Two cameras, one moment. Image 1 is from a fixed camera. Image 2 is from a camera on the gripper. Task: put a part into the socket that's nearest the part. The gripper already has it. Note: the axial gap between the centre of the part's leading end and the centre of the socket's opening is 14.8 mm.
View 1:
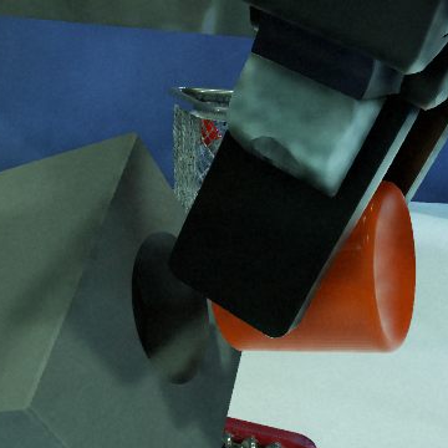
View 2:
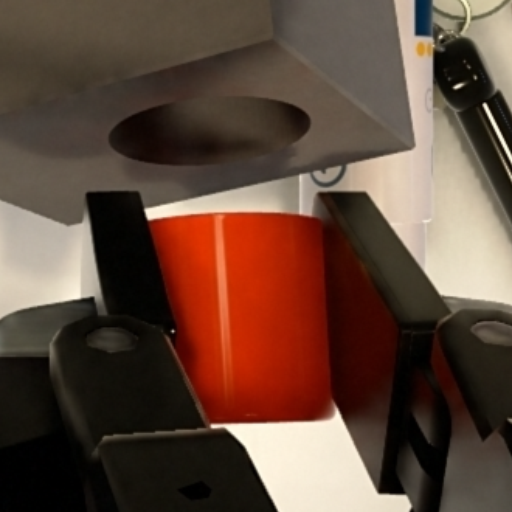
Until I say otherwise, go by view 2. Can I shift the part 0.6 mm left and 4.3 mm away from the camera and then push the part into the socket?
Not yet. Tilt the part's tail end 3° right and 7° toward the camera, pivoting on its leading end. Then make that move, and push it straight in.
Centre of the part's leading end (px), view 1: (242, 271)
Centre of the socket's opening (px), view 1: (172, 307)
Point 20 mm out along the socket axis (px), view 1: (277, 291)
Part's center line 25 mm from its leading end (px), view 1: (394, 267)
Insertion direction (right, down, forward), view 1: [-0.79, 0.14, 0.60]
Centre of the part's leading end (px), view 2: (221, 227)
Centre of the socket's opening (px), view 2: (209, 133)
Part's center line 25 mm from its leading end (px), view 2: (230, 421)
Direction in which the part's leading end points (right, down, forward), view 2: [-0.03, -0.98, 0.21]
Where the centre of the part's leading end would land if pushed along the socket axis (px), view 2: (212, 122)
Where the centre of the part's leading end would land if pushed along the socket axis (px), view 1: (166, 284)
